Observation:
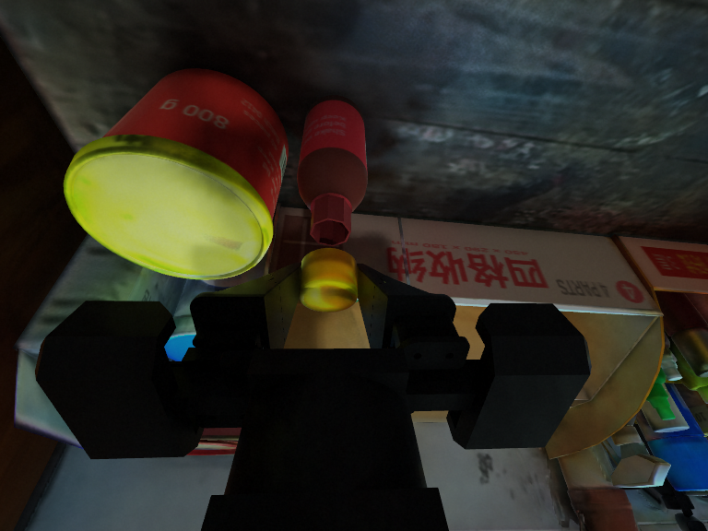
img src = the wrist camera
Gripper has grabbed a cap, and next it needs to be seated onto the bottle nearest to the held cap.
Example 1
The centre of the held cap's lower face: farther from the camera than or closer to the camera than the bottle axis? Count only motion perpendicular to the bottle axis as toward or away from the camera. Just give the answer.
Closer

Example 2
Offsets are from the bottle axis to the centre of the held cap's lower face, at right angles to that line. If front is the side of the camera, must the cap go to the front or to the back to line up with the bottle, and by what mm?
To the back, 5 mm.

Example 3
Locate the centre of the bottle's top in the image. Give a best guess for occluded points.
(330, 233)

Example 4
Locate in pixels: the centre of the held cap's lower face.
(329, 263)

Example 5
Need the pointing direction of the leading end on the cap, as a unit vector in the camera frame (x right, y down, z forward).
[-0.02, -0.80, 0.60]

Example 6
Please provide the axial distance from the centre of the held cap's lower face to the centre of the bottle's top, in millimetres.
30 mm

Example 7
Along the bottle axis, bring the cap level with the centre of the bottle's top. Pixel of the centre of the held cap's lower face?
(330, 228)
